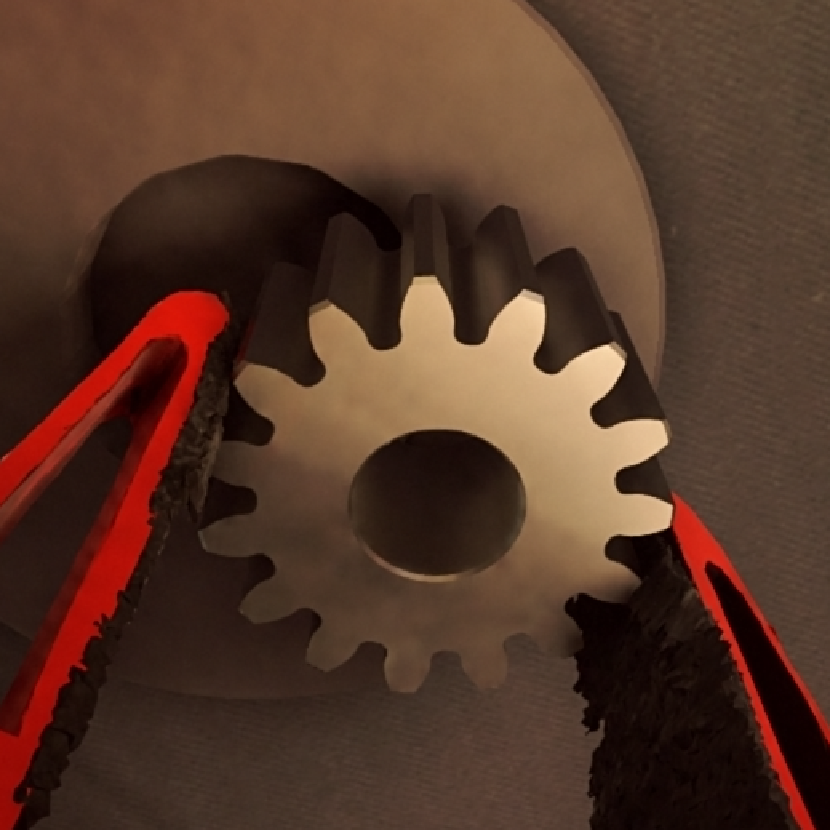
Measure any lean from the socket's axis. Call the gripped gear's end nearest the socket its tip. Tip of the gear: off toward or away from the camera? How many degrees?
Toward, 6°
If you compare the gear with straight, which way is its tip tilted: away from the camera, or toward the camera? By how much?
Toward the camera, 6 degrees
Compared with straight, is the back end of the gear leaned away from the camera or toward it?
Away from the camera
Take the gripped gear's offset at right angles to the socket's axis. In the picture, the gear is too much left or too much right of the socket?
Too much right
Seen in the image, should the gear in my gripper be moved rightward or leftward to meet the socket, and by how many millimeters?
Leftward, 20.3 mm
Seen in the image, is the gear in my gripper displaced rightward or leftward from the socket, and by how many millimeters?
Rightward, 20.3 mm
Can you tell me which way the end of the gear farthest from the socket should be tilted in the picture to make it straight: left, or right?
Right
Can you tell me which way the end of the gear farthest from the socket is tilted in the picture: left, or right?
Left
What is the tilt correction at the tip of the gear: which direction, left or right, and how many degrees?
Left, 2°
